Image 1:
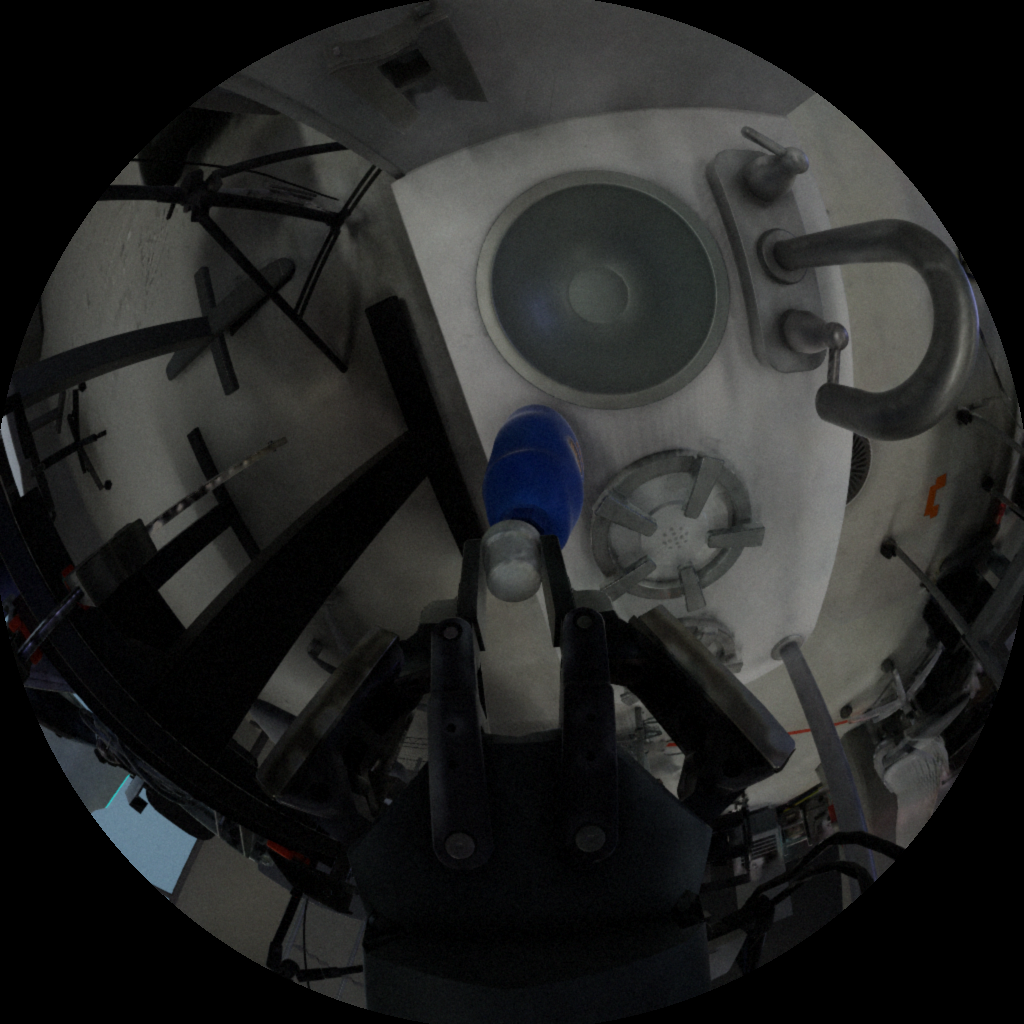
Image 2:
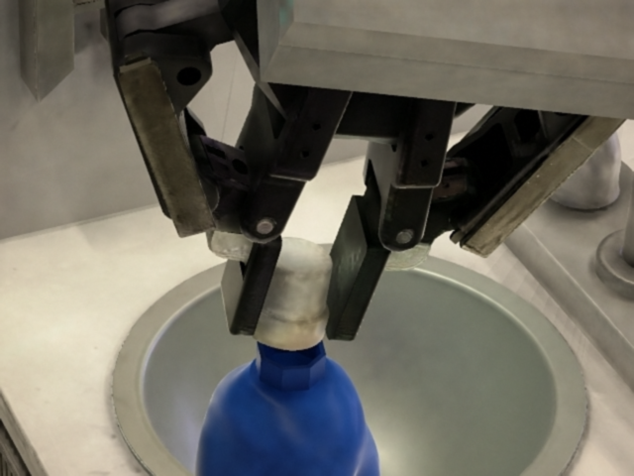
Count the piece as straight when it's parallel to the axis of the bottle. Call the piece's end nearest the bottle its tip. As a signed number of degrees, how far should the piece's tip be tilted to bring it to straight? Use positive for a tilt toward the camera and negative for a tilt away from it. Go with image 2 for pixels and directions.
-3°
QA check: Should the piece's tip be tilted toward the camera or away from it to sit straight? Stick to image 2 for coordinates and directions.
The tip should be tilted 3° away from the camera.
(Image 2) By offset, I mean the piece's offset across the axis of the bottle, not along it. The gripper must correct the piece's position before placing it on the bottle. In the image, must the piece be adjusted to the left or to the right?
To the right
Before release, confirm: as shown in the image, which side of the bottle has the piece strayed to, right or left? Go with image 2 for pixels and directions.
Left
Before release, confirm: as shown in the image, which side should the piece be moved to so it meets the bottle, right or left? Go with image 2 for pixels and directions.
Right
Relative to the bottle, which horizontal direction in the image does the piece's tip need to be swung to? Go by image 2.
Right
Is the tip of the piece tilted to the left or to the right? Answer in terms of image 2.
The tip is tilted to the left.
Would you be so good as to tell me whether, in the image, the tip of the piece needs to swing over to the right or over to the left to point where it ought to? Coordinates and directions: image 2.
It needs to swing 11° over to the right.
